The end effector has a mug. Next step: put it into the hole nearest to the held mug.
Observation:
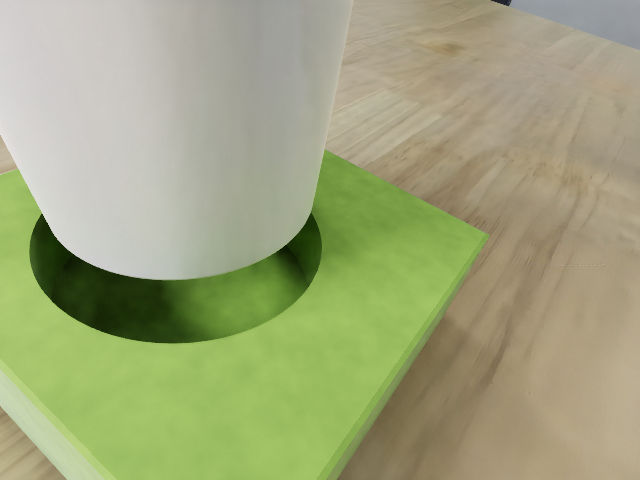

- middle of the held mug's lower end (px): [189, 192]
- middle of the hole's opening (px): [188, 229]
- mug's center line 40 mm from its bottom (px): [171, 41]
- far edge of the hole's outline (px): [186, 155]
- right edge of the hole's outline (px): [318, 227]
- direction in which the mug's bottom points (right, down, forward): [-0.10, 0.75, 0.66]
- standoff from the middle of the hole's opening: 5.2 mm
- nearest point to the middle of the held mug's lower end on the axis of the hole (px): [187, 214]
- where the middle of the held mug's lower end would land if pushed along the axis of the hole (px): [189, 207]
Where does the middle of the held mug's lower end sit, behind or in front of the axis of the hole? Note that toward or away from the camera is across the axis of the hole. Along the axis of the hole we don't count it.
behind
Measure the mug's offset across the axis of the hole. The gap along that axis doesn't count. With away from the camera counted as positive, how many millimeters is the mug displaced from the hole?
9.3 mm
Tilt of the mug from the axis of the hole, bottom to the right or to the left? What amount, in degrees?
right, 5 deg
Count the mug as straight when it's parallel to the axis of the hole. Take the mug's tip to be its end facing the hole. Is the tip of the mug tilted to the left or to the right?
The tip is tilted to the right.
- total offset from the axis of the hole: 9.3 mm
